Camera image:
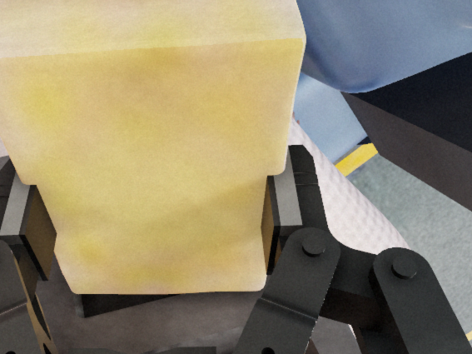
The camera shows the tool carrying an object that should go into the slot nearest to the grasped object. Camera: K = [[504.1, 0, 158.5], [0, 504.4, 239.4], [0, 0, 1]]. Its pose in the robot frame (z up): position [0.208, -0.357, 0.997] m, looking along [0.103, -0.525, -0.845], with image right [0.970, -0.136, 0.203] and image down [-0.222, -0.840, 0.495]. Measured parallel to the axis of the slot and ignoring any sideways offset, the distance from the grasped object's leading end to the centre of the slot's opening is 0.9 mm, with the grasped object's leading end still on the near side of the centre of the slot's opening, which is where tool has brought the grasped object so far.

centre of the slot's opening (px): [167, 257]
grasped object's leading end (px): [167, 262]
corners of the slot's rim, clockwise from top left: [64, 246], [245, 202], [278, 269], [76, 320]
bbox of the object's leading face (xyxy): [71, 228, 264, 298]
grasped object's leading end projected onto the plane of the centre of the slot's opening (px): [167, 263]
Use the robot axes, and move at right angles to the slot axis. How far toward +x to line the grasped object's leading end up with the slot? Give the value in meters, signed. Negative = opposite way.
0.0007
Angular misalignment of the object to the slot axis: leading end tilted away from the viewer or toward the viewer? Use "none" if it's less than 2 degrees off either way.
none
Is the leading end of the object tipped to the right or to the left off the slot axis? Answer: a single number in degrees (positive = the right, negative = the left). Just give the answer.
0.9
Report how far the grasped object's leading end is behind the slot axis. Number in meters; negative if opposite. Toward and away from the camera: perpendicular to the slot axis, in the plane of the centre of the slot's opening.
-0.0030
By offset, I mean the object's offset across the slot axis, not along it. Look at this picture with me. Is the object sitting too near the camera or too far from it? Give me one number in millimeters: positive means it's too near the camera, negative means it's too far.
+3.0 mm
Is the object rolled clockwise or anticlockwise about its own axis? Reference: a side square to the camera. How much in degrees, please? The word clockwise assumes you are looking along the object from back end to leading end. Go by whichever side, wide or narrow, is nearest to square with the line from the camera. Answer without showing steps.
clockwise, 7.1 degrees
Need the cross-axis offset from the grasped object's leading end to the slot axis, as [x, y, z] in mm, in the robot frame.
[0.7, 1.1, -2.7]
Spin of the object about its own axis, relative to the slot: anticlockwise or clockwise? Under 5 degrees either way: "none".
clockwise
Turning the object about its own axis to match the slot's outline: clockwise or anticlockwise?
anticlockwise
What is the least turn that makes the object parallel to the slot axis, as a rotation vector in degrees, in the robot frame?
[-1, 0, -1]
